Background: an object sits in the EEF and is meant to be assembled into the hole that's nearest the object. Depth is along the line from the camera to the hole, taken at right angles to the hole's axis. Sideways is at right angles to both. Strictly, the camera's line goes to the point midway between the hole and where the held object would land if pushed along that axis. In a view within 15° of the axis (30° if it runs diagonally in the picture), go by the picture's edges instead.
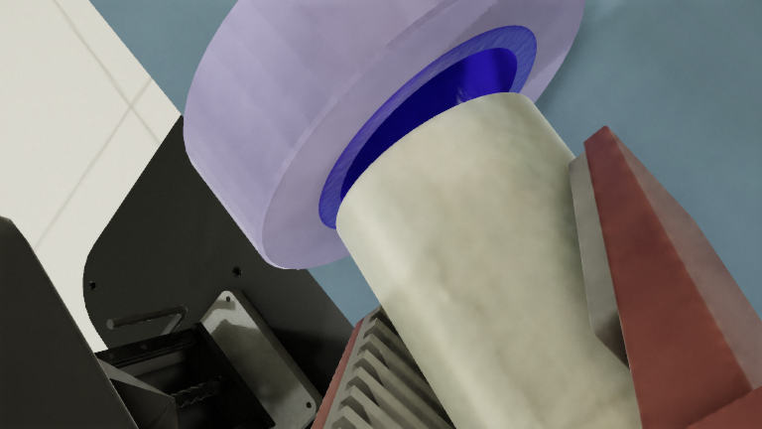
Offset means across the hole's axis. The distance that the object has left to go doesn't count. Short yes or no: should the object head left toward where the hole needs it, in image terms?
No
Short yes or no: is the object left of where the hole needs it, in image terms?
Yes
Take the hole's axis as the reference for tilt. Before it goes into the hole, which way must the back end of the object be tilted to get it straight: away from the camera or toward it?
The back end must be tilted 4° away from the camera.
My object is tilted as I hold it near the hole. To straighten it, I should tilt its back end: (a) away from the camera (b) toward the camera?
a
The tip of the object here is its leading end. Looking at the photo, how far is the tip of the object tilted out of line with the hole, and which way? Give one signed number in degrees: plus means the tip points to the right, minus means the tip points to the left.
7°
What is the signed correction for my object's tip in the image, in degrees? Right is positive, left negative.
-7°
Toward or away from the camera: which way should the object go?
Away from the camera
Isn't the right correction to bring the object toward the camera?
No
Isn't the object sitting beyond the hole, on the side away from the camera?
No
